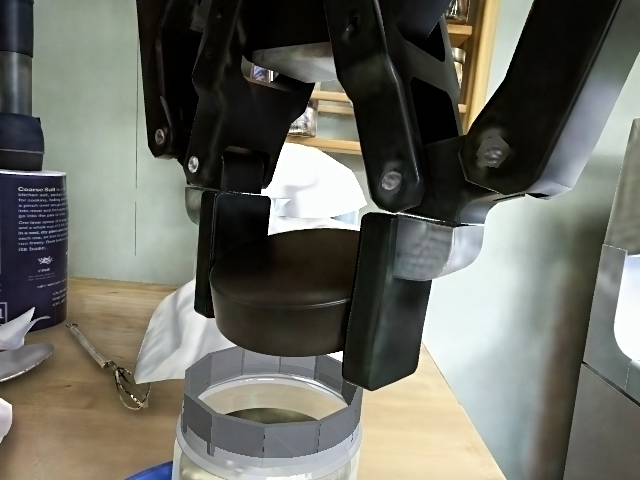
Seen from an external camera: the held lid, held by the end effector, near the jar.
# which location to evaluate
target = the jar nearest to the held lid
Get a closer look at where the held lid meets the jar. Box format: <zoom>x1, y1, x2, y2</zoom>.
<zoom>90, 140, 430, 480</zoom>
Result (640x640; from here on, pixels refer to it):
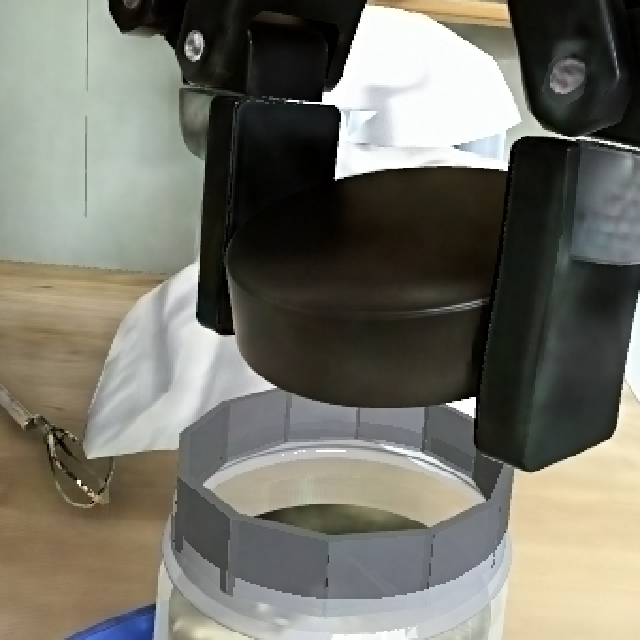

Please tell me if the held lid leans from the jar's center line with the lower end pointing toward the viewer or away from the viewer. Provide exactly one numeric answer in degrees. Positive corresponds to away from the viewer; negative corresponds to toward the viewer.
11

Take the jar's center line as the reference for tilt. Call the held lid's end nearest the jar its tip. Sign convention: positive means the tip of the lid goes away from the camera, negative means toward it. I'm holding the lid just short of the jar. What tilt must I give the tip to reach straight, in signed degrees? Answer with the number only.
-11

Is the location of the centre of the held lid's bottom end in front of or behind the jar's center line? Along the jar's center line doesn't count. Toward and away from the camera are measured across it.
behind

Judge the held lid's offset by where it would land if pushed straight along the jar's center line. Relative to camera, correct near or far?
Near

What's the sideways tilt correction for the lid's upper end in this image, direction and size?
Right, 10°
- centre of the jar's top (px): (348, 446)
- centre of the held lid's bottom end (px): (412, 306)
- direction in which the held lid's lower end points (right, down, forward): [0.07, 0.94, 0.34]
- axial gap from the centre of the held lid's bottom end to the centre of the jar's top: 17.9 mm
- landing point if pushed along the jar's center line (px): (402, 422)
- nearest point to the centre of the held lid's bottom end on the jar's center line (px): (358, 322)
